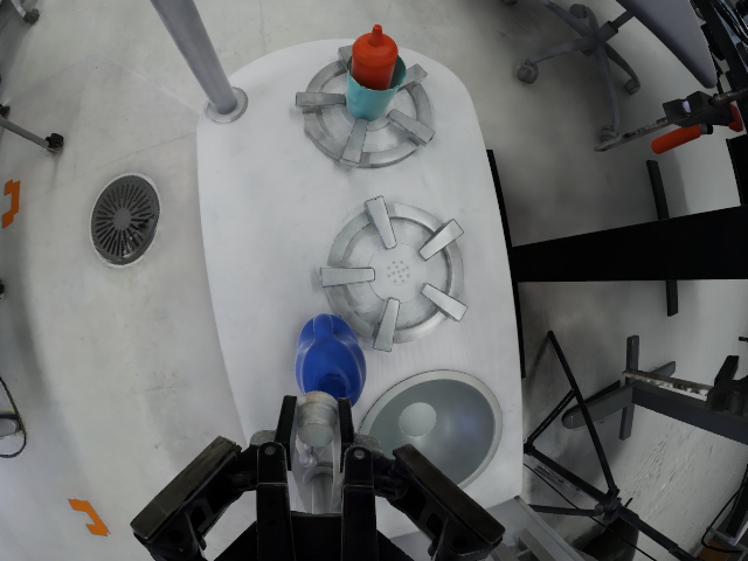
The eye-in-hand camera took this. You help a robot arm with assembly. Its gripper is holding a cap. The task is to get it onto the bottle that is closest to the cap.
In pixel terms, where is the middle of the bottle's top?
(333, 391)
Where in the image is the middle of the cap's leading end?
(317, 407)
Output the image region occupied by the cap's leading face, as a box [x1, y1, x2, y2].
[295, 390, 338, 423]
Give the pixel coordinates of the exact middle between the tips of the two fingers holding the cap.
(316, 409)
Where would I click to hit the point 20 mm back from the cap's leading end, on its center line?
(316, 430)
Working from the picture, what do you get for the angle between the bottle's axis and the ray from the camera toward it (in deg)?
19°
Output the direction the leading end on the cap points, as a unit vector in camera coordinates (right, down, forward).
[-0.11, -0.30, 0.95]
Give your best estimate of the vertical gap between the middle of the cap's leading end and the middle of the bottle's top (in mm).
15 mm
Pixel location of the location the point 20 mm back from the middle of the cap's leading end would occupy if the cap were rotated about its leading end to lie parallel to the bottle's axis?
(316, 421)
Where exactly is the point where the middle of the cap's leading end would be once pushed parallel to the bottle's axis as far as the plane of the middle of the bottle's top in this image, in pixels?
(317, 398)
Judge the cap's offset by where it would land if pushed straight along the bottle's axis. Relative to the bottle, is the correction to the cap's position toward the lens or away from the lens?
Toward the lens
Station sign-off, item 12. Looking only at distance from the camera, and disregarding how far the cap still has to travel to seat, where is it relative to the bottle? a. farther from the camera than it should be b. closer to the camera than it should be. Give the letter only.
a
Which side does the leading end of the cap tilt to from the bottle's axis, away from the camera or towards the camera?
Towards
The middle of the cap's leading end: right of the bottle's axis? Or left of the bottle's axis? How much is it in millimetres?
Left, 10 mm
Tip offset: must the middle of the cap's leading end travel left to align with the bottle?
No
